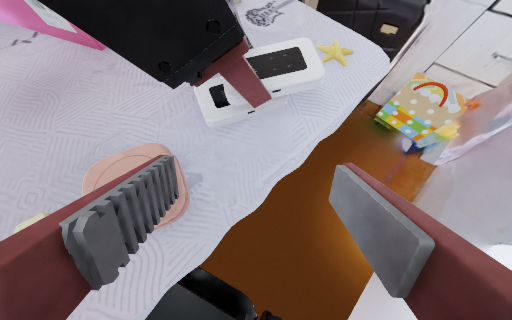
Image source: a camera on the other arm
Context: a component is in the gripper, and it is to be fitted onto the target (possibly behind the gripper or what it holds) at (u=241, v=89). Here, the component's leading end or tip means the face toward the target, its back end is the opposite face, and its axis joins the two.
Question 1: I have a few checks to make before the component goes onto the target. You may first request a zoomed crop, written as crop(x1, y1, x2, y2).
crop(130, 0, 400, 270)
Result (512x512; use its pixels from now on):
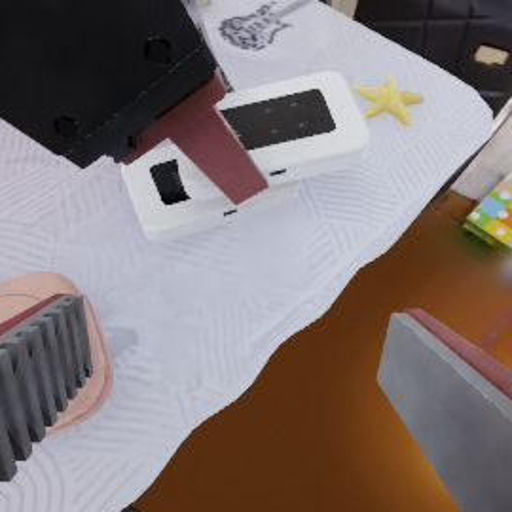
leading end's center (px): [265, 144]
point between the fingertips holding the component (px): [233, 143]
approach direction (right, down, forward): [-0.01, 0.41, 0.91]
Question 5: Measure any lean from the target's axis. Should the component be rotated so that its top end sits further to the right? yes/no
yes
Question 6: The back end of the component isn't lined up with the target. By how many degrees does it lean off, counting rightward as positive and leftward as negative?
-6°
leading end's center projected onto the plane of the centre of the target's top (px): [263, 162]
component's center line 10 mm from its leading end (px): [265, 129]
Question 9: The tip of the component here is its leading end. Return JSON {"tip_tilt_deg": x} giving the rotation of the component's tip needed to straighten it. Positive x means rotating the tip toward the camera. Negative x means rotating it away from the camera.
{"tip_tilt_deg": 3}
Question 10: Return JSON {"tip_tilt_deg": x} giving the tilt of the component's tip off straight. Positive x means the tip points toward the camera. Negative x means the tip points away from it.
{"tip_tilt_deg": -3}
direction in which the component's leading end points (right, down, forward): [0.10, 0.36, 0.93]
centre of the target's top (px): [210, 169]
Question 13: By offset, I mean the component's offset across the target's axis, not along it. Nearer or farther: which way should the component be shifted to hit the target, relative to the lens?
Nearer
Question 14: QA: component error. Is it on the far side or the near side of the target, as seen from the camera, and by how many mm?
Far side, 6 mm
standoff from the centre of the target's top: 12 mm
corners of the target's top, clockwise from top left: [117, 158], [264, 117], [306, 181], [144, 233]
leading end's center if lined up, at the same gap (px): [209, 151]
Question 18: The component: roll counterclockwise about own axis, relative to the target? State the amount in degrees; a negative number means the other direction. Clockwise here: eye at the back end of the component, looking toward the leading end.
-12
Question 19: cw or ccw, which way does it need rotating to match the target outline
ccw
